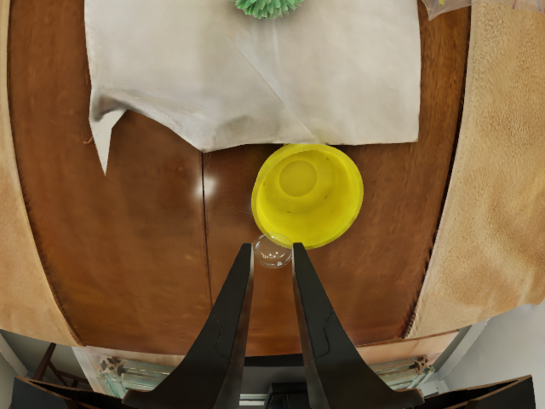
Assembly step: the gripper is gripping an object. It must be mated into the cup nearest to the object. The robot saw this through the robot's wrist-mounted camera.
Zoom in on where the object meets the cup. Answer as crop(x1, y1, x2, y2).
crop(80, 60, 410, 390)
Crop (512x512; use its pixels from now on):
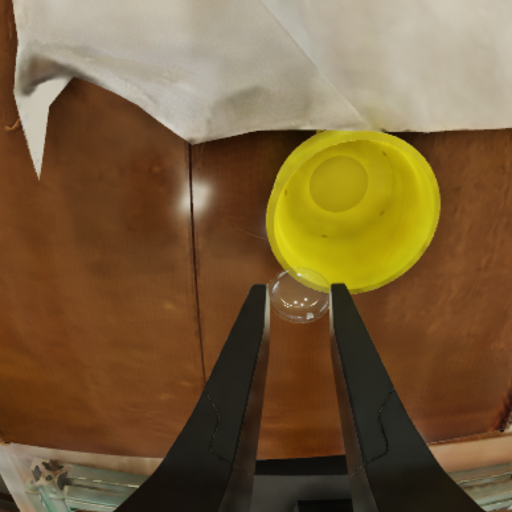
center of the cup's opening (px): (357, 220)
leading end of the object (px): (299, 290)
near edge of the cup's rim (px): (333, 143)
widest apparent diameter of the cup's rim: 165 px
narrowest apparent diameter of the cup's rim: 143 px
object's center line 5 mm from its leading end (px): (299, 300)
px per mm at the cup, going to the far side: 2.7
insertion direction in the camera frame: [-0.11, -0.43, 0.90]
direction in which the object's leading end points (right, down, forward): [-0.05, -0.43, 0.90]
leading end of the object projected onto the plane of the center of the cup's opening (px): (292, 256)
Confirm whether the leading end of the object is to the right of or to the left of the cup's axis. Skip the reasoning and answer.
left
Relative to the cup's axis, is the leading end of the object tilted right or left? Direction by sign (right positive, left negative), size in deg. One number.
3
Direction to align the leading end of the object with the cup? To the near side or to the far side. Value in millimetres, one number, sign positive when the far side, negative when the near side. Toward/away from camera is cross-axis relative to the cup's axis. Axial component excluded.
-4.7
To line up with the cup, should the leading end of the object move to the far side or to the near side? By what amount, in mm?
4.7 mm to the near side
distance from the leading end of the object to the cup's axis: 24.7 mm
